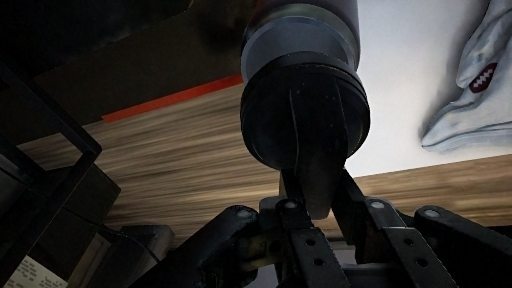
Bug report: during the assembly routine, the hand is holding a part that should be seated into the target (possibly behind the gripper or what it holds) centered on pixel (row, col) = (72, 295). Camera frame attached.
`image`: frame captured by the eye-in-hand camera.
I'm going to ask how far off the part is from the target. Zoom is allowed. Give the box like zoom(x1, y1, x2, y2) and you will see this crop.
zoom(140, 0, 420, 280)
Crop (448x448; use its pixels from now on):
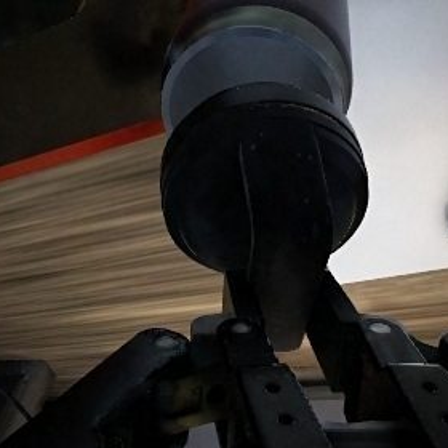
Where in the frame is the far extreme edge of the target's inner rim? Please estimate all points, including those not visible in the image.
(238,179)
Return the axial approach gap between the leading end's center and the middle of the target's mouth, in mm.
20.4
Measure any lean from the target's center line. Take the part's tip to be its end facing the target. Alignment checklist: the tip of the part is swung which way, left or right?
left
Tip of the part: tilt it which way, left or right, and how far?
11° to the right
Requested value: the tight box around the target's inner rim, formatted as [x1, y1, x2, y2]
[168, 36, 334, 180]
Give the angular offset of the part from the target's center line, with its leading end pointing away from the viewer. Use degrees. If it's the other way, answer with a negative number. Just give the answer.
-1
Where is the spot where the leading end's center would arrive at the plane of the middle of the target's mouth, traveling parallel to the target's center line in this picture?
(260,129)
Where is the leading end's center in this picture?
(256,157)
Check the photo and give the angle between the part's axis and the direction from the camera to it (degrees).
40
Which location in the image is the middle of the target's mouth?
(249,116)
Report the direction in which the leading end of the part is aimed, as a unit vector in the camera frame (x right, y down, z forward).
[-0.01, -0.73, 0.68]
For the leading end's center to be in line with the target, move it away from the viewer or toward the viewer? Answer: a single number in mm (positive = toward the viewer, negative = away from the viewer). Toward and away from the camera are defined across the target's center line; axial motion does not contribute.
5.8
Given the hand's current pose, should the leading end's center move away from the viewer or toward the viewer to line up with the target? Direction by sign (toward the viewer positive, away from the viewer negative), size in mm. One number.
5.8
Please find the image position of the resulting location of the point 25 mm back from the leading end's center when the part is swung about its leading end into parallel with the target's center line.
(249,197)
